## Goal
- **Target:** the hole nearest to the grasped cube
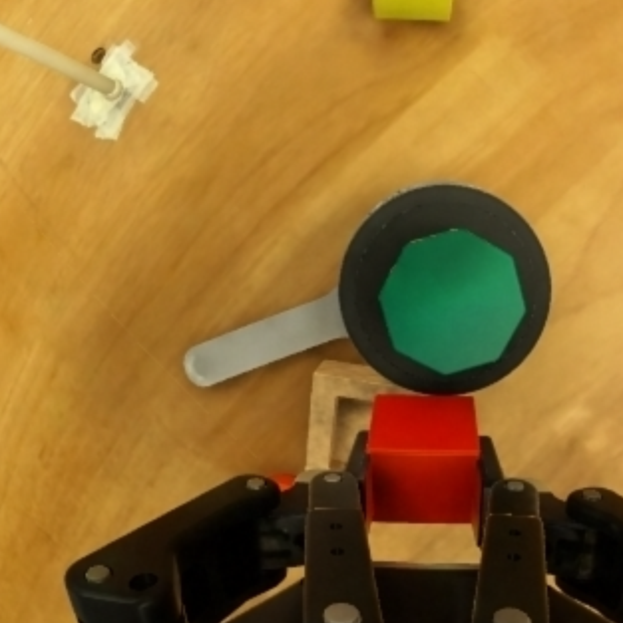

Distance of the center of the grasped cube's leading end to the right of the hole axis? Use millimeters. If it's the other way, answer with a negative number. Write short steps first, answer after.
Leading end at (424,429), hole at (376,439)
Gap along the axis ≈ 40.7 mm
Pushed straight in, it lands at (424,395)
Its miss has a component of 41.9 px to the right
Scale that way ≈ 2.38 px/mm
Offset = 41.9 / 2.38 = 17.6 mm
Final answer: 17.6
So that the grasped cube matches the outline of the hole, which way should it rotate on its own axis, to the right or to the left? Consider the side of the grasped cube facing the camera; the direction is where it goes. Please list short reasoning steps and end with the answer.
Across its leading end, its midline runs from (376,428) to (472,430)
Matched to the hole, that would run from (376,422) to (471,435)
So it's rolled about 8° to the left
Final answer: Right
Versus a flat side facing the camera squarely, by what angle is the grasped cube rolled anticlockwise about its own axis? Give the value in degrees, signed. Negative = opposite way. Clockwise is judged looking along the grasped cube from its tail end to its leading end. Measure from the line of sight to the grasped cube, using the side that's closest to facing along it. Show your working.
Across its leading end, its midline runs from (376,428) to (472,430)
Square to the camera, that would run from (376,428) to (472,430)
So it's rolled about 0°
Final answer: 0
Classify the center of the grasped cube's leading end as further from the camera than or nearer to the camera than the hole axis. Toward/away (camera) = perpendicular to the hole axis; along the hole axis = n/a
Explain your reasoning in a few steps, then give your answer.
Leading end at (424,429), hole at (376,439)
Gap along the axis ≈ 40.7 mm
Pushed straight in, it lands at (424,395)
Its miss has a component of 51.8 px nearer to the camera
Scale that way ≈ 2.24 px/mm
Offset = 51.8 / 2.24 = 23.1 mm
Final answer: Nearer
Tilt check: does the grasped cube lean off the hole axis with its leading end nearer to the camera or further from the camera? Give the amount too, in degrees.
Nearer, 13°
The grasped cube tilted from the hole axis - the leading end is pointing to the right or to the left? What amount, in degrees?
Left, 2°
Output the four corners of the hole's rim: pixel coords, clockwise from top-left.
(335,395), (426,409), (415,482), (328,468)
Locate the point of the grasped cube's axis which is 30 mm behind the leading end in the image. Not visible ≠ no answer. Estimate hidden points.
(423,484)
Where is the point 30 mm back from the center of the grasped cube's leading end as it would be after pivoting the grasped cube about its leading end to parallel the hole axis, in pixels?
(423,465)
